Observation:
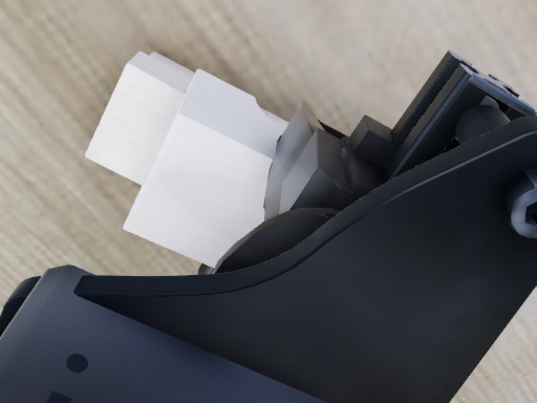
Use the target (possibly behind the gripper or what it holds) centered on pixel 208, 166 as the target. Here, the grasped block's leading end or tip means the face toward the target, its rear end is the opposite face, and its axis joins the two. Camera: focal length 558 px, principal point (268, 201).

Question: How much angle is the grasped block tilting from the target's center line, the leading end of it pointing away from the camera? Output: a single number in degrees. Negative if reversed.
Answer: -3.0
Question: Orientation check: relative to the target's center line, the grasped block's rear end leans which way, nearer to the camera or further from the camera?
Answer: Further
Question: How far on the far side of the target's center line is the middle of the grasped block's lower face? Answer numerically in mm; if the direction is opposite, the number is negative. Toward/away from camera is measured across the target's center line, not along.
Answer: -4
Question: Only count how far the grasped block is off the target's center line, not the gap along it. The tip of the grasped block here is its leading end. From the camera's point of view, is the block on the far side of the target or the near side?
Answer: The near side
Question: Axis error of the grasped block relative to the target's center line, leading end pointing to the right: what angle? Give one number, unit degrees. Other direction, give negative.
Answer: -0.7
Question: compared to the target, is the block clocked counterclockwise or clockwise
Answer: counterclockwise
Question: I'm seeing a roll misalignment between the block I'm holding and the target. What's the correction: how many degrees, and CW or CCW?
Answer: 1.8° CW
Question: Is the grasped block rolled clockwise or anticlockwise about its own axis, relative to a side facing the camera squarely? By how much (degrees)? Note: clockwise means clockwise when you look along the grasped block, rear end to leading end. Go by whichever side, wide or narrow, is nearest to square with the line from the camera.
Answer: 30.2° clockwise
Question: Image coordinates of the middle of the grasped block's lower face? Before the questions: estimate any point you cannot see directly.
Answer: (284, 174)
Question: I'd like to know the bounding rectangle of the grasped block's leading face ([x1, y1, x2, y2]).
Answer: [150, 67, 418, 262]
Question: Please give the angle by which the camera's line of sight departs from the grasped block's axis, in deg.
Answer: 27.0
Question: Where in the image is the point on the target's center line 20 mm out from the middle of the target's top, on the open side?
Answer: (198, 199)
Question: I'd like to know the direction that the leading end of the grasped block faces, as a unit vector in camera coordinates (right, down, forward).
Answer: [0.01, -0.50, 0.87]
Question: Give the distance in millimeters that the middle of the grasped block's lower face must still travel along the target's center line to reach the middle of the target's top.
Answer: 8 mm
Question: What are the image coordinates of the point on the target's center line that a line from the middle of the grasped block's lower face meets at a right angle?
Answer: (204, 177)
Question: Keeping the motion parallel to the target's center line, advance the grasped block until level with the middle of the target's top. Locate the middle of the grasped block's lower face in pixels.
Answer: (284, 162)
